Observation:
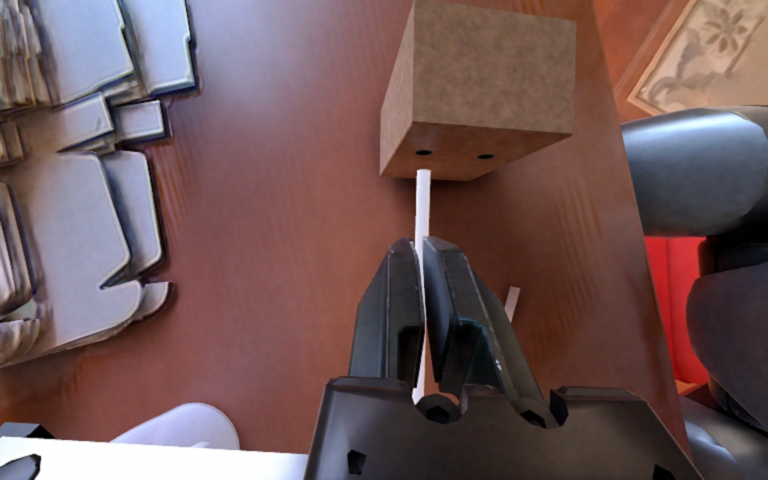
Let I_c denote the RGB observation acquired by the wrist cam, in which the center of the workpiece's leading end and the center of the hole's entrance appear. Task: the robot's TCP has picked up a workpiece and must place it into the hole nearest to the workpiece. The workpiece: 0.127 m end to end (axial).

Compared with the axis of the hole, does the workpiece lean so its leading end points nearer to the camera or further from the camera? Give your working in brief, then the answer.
If it were straight, the workpiece would be seen about 77° from end-on
It's seen about 81° from end-on
Its rear end leans 81 - 77 = 4° further from the camera, so its leading end points nearer to the camera
Answer: Nearer
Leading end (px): (423, 170)
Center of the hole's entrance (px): (423, 152)
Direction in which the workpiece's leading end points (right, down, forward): [0.01, -1.00, -0.09]
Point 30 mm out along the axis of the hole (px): (422, 230)
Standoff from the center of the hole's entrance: 6.8 mm
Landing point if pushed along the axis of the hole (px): (424, 153)
